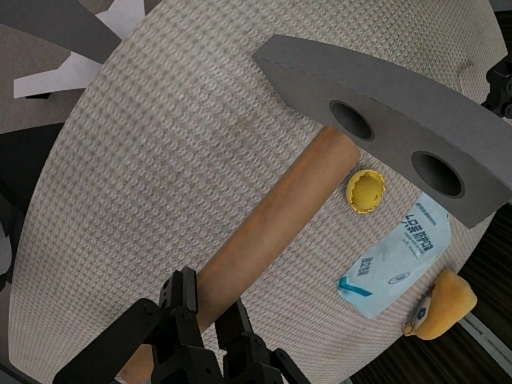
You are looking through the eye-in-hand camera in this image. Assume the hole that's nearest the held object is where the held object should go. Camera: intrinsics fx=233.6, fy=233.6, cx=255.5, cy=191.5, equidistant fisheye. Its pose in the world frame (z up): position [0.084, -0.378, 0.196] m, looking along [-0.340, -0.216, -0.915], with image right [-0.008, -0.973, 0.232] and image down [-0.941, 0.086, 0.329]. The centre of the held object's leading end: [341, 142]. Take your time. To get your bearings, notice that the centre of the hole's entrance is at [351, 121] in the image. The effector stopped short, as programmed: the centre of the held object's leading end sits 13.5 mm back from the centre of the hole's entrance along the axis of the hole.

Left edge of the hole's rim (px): [332, 105]
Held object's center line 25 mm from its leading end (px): [314, 175]
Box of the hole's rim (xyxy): [332, 103, 371, 138]
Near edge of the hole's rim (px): [357, 113]
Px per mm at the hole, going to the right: 1.7
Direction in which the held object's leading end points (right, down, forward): [0.64, -0.76, -0.06]
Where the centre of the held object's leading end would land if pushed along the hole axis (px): [355, 126]
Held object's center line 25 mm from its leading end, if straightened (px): [313, 174]
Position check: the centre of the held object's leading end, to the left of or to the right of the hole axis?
Right
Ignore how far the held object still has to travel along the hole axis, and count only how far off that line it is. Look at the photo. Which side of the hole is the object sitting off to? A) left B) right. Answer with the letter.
B
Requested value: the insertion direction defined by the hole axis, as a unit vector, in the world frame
[0.73, -0.69, 0.00]
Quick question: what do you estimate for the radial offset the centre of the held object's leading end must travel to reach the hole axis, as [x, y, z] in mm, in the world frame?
[2.6, 2.7, -0.4]
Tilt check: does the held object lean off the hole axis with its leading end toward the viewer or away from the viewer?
Away
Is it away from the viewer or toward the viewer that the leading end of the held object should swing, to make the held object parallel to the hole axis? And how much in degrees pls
2° toward
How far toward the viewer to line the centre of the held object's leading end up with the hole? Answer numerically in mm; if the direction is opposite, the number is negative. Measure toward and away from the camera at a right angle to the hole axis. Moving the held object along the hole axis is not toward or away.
1.5
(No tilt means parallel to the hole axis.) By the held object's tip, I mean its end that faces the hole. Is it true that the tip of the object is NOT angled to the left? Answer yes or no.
no
